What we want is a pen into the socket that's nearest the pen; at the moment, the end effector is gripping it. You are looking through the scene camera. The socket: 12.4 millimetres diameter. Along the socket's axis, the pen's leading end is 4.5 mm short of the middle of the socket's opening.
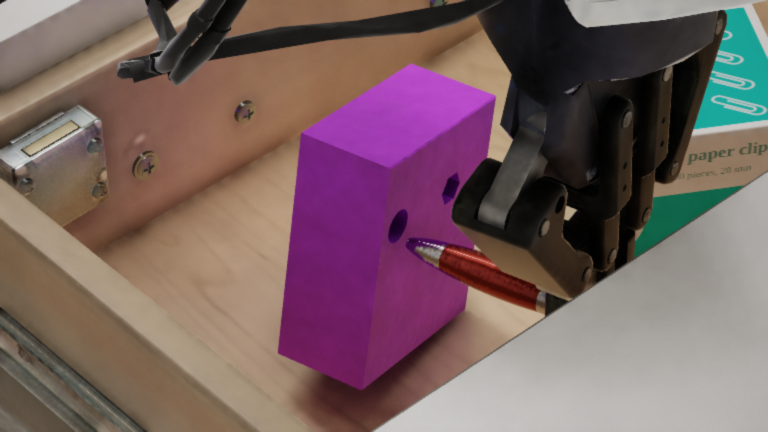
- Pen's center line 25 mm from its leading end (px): [471, 267]
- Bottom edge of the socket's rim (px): [391, 243]
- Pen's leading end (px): [407, 242]
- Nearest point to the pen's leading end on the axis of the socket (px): [409, 230]
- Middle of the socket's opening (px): [398, 226]
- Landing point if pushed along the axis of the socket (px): [396, 237]
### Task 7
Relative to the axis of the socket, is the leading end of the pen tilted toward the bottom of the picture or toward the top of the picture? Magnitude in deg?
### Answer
1 degree down
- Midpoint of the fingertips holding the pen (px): [587, 322]
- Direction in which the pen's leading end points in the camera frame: [-0.84, -0.33, 0.43]
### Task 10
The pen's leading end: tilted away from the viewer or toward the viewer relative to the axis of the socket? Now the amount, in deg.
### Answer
1 degree away
